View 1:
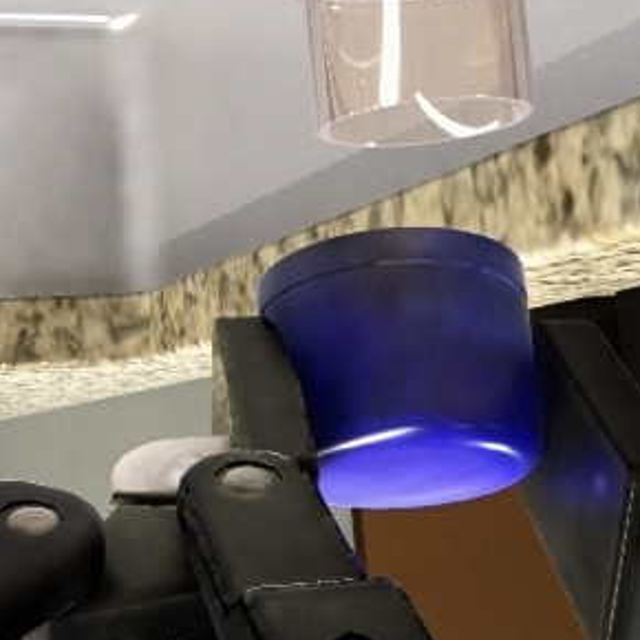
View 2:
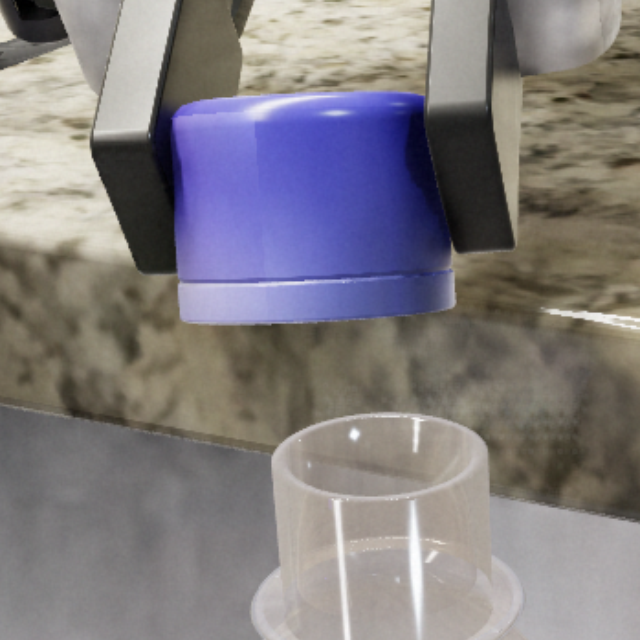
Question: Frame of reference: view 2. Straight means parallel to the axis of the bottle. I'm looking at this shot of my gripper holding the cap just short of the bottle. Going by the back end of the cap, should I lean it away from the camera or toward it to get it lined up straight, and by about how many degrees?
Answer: Toward the camera, 17°
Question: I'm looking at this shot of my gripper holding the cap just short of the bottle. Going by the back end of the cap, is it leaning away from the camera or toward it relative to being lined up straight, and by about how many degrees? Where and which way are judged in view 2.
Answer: Away from the camera, 17°
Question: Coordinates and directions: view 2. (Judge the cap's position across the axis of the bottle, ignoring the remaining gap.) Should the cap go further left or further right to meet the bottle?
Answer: right
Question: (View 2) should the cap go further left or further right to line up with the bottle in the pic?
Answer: further right
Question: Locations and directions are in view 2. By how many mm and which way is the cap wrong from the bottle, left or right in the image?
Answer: 6 mm left
